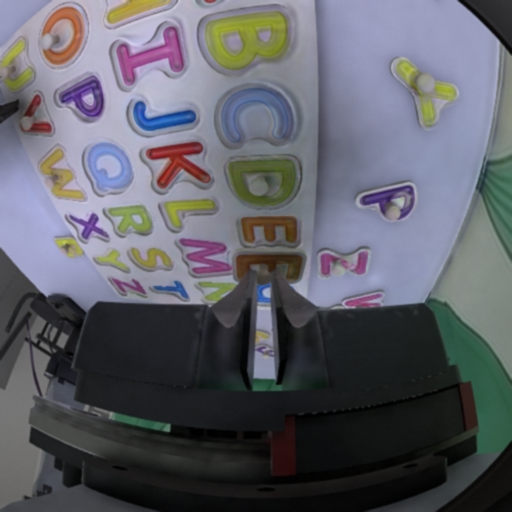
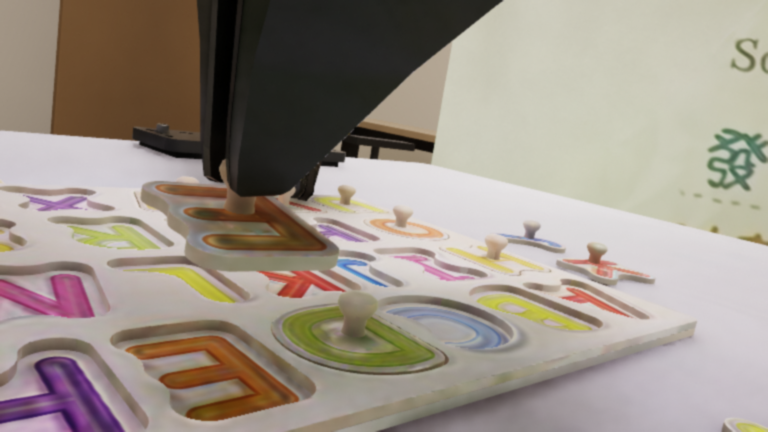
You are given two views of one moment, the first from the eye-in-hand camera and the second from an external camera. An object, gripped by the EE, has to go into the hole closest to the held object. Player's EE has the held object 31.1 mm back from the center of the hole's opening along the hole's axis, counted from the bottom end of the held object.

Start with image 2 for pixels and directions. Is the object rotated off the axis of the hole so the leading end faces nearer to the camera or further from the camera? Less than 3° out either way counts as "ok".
further

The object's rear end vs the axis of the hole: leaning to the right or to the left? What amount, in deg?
3° right

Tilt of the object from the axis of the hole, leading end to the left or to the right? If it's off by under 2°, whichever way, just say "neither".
left

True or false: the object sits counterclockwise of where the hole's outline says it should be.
False.

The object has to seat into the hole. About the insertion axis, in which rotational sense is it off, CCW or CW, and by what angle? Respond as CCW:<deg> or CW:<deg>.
CW:8

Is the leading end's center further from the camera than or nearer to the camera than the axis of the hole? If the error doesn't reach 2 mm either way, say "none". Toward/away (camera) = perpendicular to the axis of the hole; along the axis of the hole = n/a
none

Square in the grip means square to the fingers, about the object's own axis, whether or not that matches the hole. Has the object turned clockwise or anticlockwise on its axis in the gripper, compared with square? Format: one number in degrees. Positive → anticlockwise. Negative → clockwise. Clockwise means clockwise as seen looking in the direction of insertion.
-2
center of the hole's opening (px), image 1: x=269, y=232
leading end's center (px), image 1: x=268, y=265
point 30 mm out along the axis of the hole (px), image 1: x=265, y=264
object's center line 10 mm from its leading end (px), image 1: x=269, y=278
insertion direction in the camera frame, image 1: [0.11, -0.73, 0.68]
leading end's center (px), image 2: x=234, y=228
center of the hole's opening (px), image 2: x=211, y=361
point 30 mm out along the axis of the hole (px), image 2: x=228, y=231
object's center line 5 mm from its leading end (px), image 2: x=238, y=206
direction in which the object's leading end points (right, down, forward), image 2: [-0.23, 0.94, 0.25]
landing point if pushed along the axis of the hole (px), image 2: x=217, y=364
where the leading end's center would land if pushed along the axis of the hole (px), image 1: x=271, y=232

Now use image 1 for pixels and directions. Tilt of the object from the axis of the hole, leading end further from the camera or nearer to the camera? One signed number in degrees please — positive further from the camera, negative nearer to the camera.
1

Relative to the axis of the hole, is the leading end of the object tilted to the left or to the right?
left

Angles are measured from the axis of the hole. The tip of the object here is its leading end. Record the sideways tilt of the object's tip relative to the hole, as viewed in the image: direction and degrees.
Left, 6°
